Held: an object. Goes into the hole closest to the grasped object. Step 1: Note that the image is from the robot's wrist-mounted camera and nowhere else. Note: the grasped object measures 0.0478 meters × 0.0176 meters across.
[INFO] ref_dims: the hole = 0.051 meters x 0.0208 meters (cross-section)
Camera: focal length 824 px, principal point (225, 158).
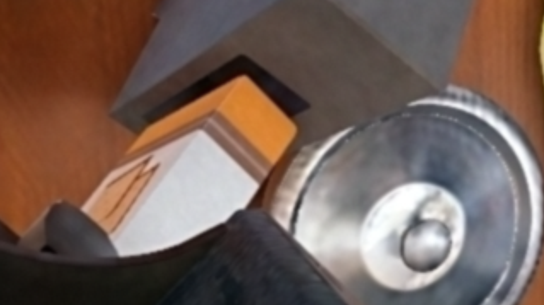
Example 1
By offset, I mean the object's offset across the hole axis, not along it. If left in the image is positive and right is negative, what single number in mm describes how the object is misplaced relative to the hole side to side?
-1 mm

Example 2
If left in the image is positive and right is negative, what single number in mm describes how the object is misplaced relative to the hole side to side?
-1 mm

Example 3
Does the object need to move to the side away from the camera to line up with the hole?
Yes

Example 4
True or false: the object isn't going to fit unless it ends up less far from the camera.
False

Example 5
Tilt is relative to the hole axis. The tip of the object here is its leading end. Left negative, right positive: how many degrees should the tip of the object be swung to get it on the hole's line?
-11°

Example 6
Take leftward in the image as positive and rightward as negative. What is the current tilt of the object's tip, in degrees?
-11°

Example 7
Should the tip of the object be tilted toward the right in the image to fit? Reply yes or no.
no
